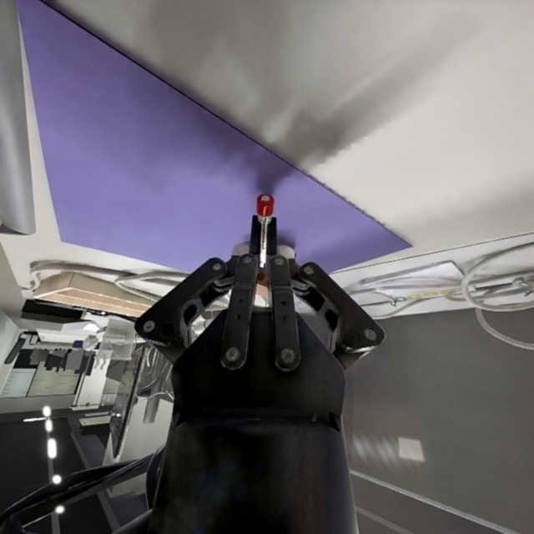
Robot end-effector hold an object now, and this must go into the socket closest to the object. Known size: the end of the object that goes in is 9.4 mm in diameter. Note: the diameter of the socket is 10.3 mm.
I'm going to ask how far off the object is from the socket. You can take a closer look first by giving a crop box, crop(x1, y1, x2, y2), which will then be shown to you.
crop(220, 220, 320, 320)
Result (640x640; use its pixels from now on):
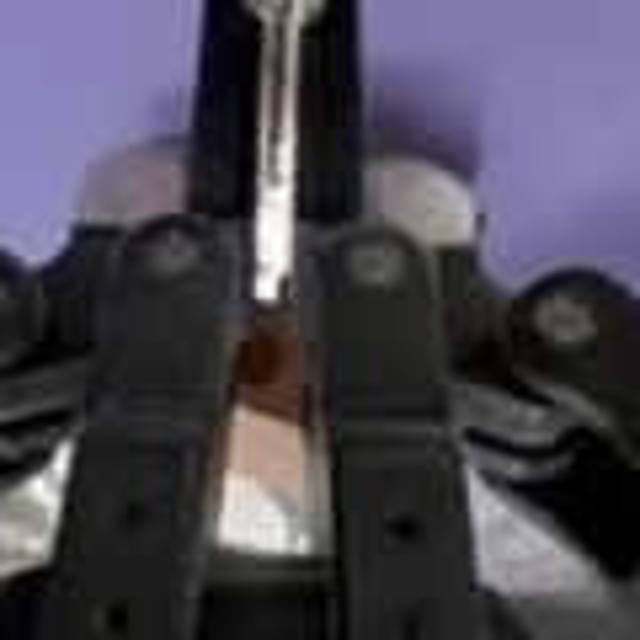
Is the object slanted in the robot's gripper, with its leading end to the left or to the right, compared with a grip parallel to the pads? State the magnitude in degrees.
0 degrees
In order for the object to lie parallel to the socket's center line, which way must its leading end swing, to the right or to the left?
left
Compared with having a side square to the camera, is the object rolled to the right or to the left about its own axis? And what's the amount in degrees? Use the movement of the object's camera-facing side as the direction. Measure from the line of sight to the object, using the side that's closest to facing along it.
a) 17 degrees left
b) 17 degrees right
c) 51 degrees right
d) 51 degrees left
a
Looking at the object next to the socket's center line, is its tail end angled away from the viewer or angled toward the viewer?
away
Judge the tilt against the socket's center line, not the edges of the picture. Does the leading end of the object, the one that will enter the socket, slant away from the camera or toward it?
toward
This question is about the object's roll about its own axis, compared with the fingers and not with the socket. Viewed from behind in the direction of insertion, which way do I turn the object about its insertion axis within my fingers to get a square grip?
Anticlockwise
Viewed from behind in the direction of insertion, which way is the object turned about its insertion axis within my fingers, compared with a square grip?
Clockwise
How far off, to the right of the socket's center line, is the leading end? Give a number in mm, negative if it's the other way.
-1.6
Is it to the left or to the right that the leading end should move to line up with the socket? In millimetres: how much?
1.6 mm right
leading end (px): [267, 296]
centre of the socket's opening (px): [256, 357]
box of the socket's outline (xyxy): [225, 328, 286, 387]
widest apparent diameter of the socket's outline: 62 px
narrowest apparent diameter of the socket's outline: 58 px
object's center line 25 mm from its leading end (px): [272, 193]
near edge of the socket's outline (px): [246, 385]
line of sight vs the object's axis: 34 degrees
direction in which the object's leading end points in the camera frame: [-0.05, 0.55, 0.83]
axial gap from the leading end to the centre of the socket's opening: 26.5 mm
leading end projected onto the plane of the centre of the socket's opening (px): [246, 356]
